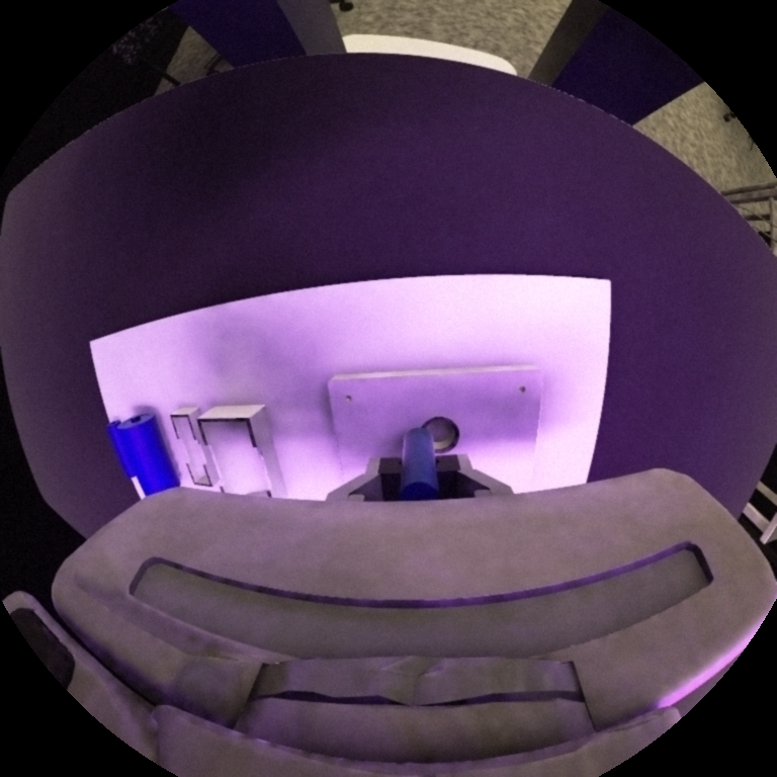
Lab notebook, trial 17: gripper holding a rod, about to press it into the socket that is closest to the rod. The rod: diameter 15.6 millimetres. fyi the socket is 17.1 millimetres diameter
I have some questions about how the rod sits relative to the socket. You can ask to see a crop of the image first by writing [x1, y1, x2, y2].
[350, 370, 480, 500]
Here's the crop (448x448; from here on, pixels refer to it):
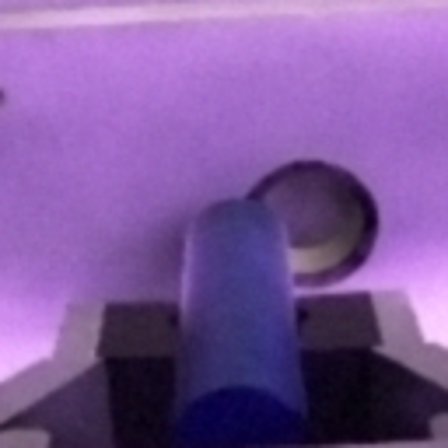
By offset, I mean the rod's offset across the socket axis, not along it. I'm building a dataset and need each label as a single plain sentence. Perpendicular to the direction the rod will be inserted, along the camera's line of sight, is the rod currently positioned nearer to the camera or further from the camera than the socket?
It is positioned further from the camera.
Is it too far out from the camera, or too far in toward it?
Too far out from the camera, 1.4 mm.
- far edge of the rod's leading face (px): (241, 286)
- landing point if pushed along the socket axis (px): (236, 241)
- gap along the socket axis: 0.5 mm
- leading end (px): (236, 242)
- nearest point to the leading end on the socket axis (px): (308, 227)
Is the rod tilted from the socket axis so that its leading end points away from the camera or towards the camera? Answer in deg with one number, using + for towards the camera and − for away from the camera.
0
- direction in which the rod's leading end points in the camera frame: [0.08, -0.31, 0.95]
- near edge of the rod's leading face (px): (232, 196)
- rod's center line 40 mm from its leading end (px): (240, 397)
